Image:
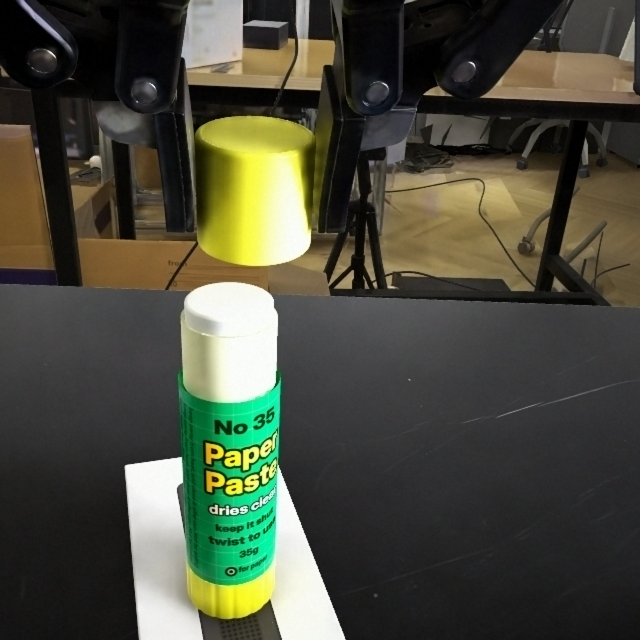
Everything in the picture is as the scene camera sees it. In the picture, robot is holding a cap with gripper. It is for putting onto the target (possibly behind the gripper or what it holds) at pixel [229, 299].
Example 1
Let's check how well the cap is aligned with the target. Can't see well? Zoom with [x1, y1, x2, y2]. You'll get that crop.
[90, 40, 440, 390]
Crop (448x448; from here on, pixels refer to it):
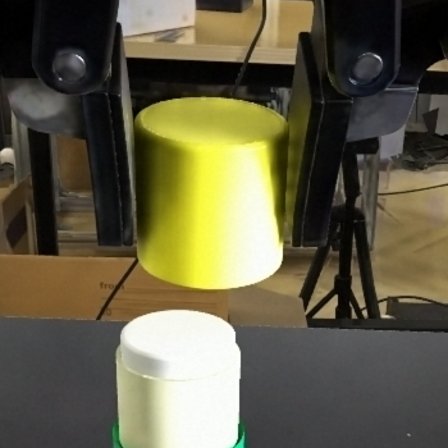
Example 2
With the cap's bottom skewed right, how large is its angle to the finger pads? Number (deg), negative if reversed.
-1
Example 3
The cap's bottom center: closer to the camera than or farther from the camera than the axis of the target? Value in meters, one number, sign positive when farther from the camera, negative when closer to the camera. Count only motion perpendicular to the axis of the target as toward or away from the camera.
0.0017
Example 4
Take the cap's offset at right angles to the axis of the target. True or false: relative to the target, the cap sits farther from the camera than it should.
True
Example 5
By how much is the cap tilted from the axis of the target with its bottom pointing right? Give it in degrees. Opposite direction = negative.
0
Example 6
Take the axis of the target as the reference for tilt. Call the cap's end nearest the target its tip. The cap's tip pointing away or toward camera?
away
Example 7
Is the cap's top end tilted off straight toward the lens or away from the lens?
Toward the lens, 7 degrees.
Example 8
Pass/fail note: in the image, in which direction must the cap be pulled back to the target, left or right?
Left
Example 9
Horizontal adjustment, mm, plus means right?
-6.7 mm
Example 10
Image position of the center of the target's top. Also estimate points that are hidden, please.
(178, 331)
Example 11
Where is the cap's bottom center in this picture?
(210, 254)
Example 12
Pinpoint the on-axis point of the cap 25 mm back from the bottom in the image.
(212, 139)
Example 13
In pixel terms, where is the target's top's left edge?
(119, 331)
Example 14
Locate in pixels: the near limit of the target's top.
(177, 357)
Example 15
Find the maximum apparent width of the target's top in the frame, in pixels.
116 px
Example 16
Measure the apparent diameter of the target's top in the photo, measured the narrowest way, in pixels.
49 px
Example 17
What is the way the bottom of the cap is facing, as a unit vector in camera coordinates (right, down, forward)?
[-0.07, 0.83, 0.55]
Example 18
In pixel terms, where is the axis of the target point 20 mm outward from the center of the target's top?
(177, 244)
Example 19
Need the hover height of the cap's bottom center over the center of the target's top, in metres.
0.0172 m
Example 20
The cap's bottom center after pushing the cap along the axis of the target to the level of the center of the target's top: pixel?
(209, 328)
